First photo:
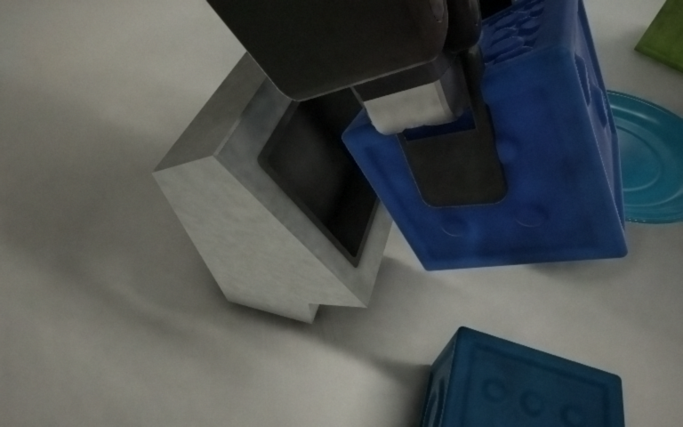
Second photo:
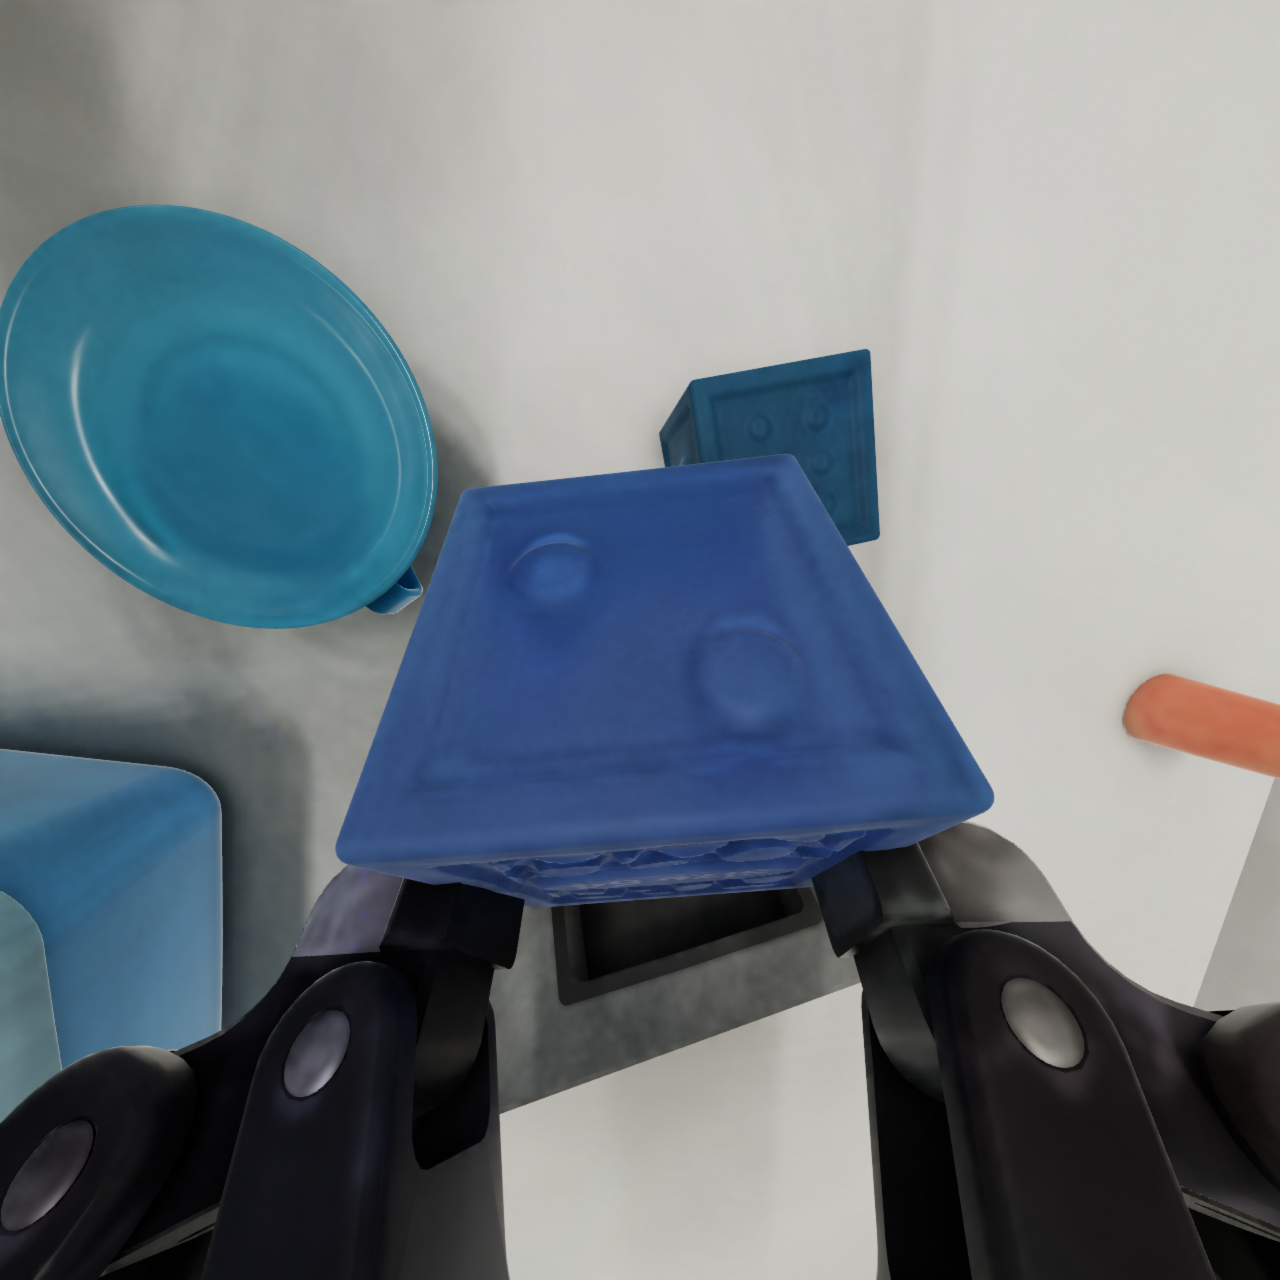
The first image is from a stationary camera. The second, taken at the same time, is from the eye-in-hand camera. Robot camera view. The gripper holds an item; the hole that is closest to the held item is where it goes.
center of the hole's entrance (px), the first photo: (341, 160)
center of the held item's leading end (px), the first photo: (412, 160)
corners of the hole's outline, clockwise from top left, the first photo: (326, 56), (389, 159), (355, 260), (265, 161)
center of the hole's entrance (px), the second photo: (658, 823)
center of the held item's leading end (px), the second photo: (658, 756)
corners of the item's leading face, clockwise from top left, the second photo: (548, 668), (749, 647), (820, 886), (528, 913)
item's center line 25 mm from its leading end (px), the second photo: (651, 702)
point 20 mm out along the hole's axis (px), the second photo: (651, 793)
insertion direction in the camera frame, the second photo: [0.10, 0.68, 0.72]
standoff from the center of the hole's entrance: 29 mm
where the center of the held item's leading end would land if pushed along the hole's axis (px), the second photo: (666, 806)
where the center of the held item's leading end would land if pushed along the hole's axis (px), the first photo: (343, 173)
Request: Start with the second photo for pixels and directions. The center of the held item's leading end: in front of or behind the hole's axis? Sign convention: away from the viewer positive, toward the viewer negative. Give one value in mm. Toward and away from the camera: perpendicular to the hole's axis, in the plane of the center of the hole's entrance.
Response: 4
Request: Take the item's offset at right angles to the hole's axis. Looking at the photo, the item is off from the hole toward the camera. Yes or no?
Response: No
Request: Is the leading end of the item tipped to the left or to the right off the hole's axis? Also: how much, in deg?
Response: 0 degrees
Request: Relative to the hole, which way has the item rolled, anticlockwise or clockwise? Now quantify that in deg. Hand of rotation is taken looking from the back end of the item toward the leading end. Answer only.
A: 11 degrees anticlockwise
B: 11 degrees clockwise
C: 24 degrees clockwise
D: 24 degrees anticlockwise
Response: B
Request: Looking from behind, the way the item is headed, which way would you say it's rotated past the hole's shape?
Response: Clockwise.
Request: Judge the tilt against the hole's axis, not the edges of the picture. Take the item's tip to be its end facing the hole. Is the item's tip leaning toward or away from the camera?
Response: It's leaning away from the camera.
